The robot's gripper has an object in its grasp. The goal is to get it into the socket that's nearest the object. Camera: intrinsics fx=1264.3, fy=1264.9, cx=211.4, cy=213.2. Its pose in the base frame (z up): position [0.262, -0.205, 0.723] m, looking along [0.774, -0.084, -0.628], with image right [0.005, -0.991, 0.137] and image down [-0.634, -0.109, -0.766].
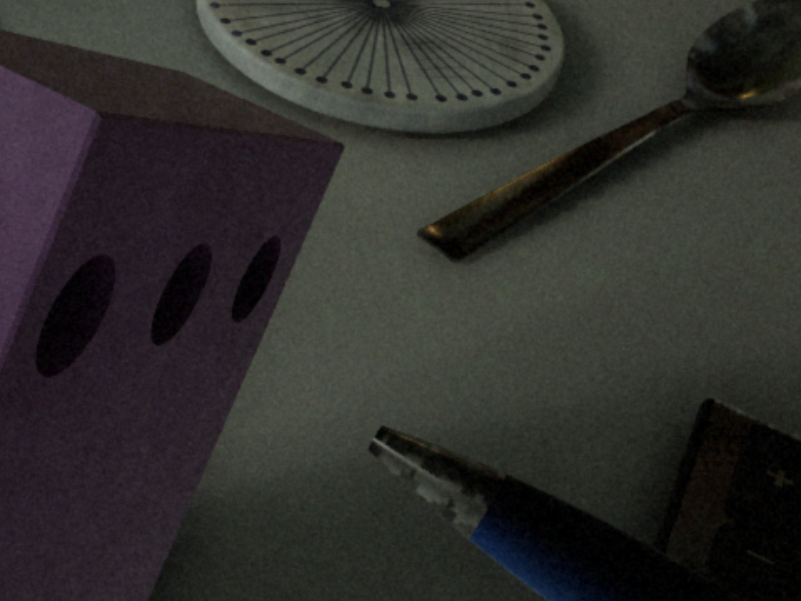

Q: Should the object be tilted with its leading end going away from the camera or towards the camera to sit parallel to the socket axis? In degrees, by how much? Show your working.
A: If it were straight, the object would be seen about 82° from end-on
It's seen about 86° from end-on
Its rear end leans 86 - 82 = 4° away from the camera, so its leading end points towards the camera
=> away, 4 degrees
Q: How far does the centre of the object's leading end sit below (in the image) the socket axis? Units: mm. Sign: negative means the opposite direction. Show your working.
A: Leading end at [375, 437], socket at [182, 294]
Gap along the axis ≈ 27.0 mm
Pushed straight in, it lands at [175, 332]
Its miss has a component of 36.2 px down in the image
Scale that way ≈ 8.4 px/mm
Offset = 36.2 / 8.4 = 4.3 mm
=> 4.3
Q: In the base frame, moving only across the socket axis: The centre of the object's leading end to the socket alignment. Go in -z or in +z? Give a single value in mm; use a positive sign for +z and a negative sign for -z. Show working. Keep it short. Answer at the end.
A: Move down in the image ≈ -4.3 mm, along [-0.63, 0.37, -0.69]
Move away from the camera ≈ -4.5 mm, along [0.59, -0.35, -0.73]
z: -4.3 × -0.69 + -4.5 × -0.73 = 6.3 mm
=> 6.3
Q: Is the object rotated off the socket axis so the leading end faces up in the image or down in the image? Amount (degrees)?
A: up, 4 degrees
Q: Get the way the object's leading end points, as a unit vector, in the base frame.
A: [0.51, 0.86, 0.09]
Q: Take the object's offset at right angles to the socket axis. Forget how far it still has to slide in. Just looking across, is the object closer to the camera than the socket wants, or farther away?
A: farther away
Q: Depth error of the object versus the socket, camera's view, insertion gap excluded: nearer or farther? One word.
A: farther
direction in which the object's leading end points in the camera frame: [-0.83, -0.49, 0.26]
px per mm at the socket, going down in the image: 8.5
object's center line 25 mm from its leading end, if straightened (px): [582, 546]
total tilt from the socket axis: 5 degrees
